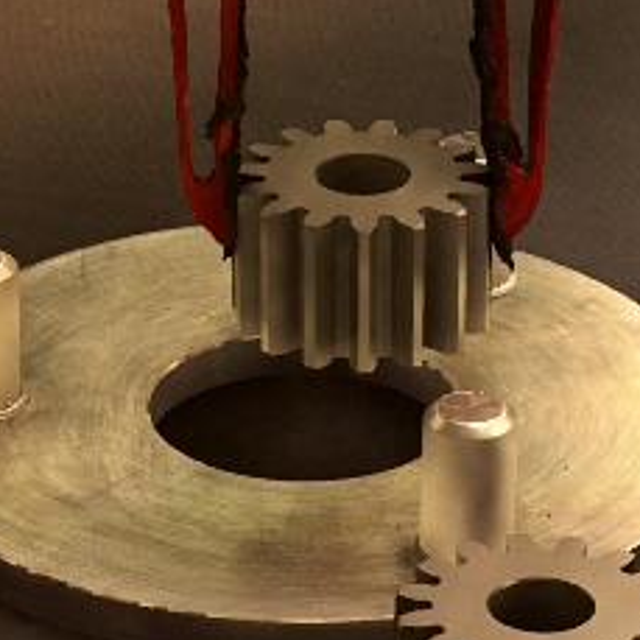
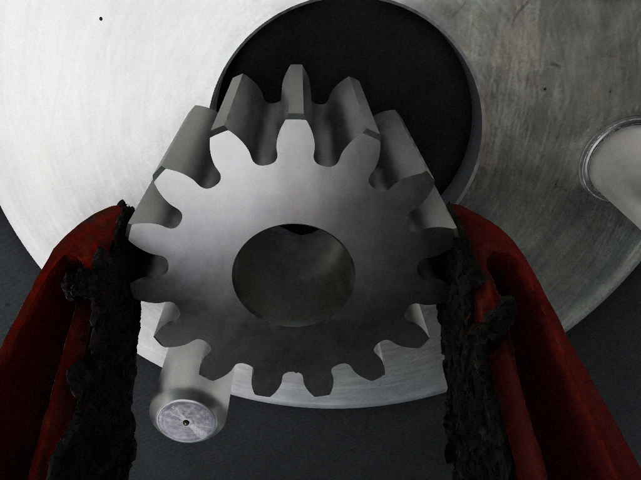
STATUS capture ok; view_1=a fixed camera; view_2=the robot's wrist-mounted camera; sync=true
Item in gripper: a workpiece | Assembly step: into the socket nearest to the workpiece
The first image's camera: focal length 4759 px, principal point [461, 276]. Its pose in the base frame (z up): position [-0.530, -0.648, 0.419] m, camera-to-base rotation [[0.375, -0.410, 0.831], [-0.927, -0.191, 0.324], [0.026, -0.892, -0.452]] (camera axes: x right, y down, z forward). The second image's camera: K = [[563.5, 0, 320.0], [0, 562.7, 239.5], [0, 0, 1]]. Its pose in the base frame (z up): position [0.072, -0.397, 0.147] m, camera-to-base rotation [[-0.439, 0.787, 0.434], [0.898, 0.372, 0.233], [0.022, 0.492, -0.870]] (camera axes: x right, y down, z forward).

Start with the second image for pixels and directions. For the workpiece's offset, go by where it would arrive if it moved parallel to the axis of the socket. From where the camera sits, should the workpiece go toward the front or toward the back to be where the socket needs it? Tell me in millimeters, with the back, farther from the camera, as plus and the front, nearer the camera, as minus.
-2.7 mm
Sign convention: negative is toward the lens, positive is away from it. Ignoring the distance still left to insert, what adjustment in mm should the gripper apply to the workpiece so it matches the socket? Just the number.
-2.7
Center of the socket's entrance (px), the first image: [303, 404]
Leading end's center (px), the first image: [361, 313]
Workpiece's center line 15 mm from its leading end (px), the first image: [362, 230]
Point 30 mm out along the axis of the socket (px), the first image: [305, 240]
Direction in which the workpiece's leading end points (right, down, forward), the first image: [-0.01, 0.89, 0.45]
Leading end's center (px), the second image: [294, 194]
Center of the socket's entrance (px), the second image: [346, 144]
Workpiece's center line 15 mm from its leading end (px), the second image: [294, 238]
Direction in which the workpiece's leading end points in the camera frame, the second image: [-0.03, -0.49, 0.87]
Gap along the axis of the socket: 15.1 mm
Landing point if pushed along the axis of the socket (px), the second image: [296, 161]
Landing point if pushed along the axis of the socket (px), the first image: [360, 394]
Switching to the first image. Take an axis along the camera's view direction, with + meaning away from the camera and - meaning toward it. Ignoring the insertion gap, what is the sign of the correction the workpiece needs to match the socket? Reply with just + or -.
-
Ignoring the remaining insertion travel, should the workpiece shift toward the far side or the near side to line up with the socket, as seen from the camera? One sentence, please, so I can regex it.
It should shift toward the near side.
